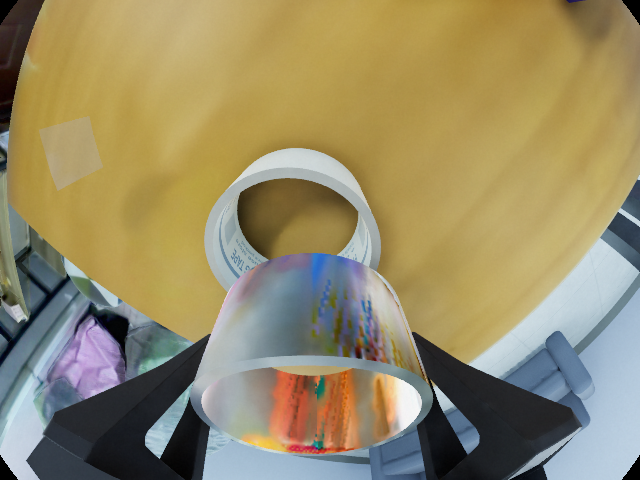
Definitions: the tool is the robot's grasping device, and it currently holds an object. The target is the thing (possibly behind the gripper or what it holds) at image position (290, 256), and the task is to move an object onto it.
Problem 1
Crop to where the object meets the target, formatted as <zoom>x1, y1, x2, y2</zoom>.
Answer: <zoom>130, 110, 500, 480</zoom>
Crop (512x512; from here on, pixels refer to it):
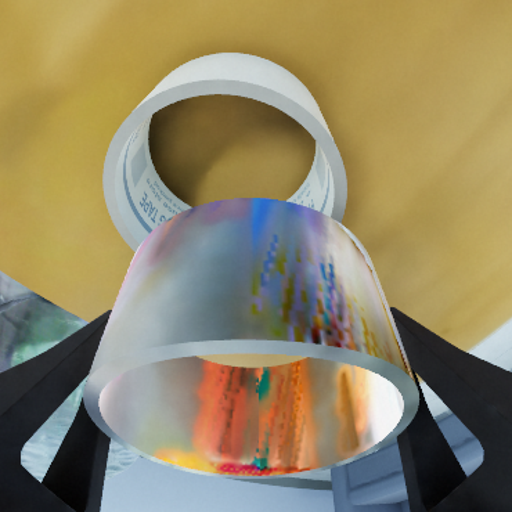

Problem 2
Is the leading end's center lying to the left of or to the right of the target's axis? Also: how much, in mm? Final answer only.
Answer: Right, 12 mm

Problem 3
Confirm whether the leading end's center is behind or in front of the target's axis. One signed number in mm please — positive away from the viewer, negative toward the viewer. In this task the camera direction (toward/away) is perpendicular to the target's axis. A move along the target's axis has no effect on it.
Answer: 26

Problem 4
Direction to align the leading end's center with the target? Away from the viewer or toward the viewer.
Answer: Toward

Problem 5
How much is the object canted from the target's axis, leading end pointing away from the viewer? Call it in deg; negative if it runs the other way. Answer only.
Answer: 2

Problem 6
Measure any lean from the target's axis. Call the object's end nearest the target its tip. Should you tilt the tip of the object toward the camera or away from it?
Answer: toward
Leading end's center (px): (251, 305)
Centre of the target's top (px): (222, 203)
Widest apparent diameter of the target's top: 245 px
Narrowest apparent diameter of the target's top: 208 px
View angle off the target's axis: 34 degrees
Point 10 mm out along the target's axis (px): (219, 220)
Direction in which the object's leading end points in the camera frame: [-0.02, -0.46, 0.89]
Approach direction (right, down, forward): [-0.01, -0.49, 0.87]
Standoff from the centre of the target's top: 22 mm
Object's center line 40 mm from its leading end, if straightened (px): (250, 415)
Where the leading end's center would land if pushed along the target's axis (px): (252, 261)
